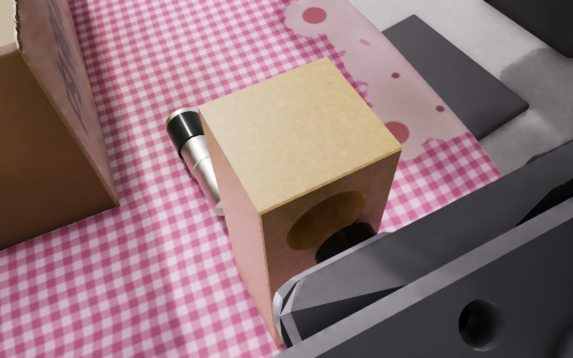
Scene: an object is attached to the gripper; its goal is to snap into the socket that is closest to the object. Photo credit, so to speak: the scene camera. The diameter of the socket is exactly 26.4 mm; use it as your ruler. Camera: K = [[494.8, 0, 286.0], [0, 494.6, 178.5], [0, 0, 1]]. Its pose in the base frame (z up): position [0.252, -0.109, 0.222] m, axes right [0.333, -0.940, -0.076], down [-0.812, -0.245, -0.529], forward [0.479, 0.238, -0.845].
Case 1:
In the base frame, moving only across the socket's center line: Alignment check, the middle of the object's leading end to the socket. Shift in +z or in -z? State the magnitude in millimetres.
17.8 mm +z

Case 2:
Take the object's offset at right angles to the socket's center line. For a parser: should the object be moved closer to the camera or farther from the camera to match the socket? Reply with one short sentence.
It should be moved closer to the camera.

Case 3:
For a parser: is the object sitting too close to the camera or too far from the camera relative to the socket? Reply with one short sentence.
It is too far from the camera.

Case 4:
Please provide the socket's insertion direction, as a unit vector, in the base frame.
[0.68, 0.74, 0.00]

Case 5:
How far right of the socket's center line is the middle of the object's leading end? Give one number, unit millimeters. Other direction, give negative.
+0.5

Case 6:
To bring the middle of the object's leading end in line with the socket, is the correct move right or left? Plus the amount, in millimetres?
0.5 mm left

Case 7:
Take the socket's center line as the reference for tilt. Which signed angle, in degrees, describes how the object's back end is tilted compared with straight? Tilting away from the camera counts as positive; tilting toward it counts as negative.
-5°

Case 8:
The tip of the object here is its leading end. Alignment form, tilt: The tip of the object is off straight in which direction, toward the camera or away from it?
The tip is off straight by 5° away from the camera.

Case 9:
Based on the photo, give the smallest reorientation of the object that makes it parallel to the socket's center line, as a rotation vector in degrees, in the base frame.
[4, -4, 1]

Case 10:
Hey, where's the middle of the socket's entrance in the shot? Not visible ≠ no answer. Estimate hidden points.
(327, 221)

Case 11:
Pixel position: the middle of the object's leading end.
(344, 245)

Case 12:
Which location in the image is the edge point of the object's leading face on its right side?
(372, 226)

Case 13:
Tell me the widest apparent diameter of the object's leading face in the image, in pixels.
67

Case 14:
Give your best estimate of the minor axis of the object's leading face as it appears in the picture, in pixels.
29

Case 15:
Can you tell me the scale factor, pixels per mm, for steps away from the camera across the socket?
1.4

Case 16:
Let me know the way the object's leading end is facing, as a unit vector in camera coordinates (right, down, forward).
[-0.44, -0.68, 0.58]

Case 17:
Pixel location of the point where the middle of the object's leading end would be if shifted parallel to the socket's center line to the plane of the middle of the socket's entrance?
(341, 240)
